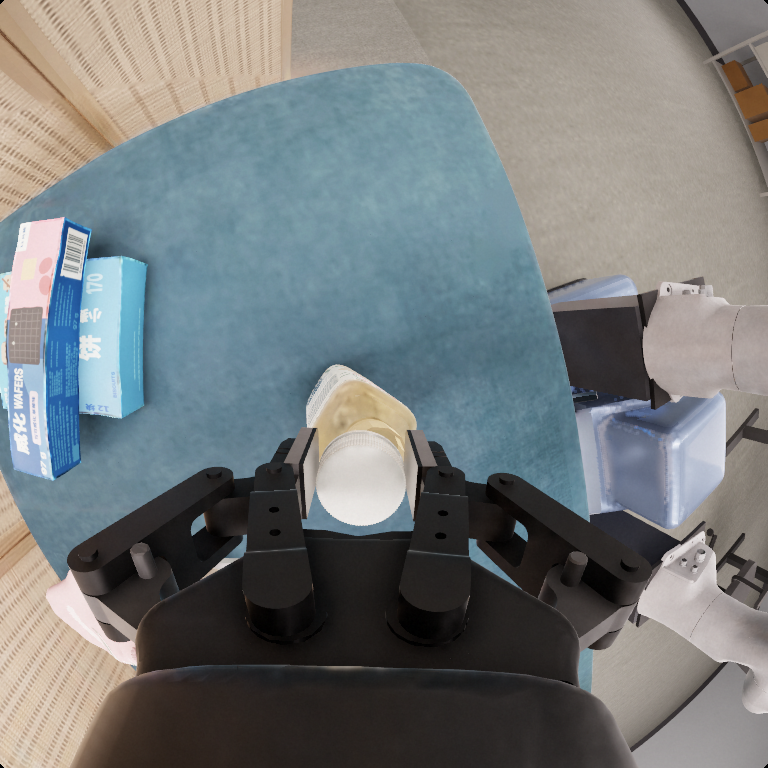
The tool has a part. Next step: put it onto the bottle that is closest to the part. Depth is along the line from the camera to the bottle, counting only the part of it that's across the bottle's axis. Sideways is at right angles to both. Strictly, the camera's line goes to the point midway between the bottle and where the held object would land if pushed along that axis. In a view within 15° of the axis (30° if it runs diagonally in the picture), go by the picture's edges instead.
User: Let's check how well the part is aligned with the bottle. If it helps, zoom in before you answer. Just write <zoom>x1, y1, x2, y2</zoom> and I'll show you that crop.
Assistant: <zoom>260, 340, 470, 550</zoom>
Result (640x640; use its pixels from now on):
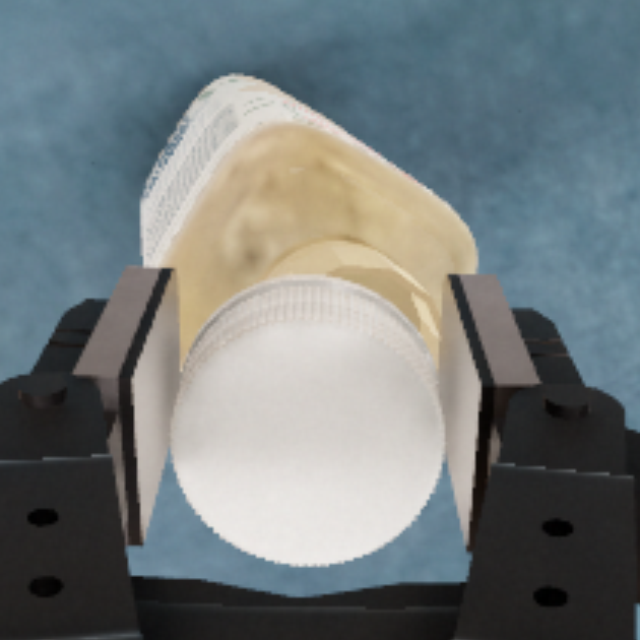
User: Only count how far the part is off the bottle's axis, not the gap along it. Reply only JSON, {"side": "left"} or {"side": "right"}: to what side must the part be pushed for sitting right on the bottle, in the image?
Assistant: {"side": "right"}
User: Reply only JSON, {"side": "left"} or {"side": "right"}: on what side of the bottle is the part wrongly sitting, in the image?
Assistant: {"side": "left"}
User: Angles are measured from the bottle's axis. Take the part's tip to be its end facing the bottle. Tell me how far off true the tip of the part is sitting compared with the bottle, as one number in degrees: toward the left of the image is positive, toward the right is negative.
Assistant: -8.3°
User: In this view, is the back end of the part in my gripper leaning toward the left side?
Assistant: Yes
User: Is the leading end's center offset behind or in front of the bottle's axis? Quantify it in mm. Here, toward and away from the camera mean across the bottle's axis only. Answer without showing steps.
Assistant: 7 mm in front
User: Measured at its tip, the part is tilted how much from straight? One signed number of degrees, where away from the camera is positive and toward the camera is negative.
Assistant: +4.3°
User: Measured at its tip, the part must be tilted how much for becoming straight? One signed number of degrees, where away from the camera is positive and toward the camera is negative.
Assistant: -4.3°
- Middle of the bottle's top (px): [356, 357]
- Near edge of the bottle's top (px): [313, 275]
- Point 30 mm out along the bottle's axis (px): [397, 420]
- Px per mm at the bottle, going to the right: 6.0
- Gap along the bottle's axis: 24 mm
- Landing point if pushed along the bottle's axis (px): [286, 350]
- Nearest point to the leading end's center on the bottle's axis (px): [388, 406]
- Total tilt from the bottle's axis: 9.3°
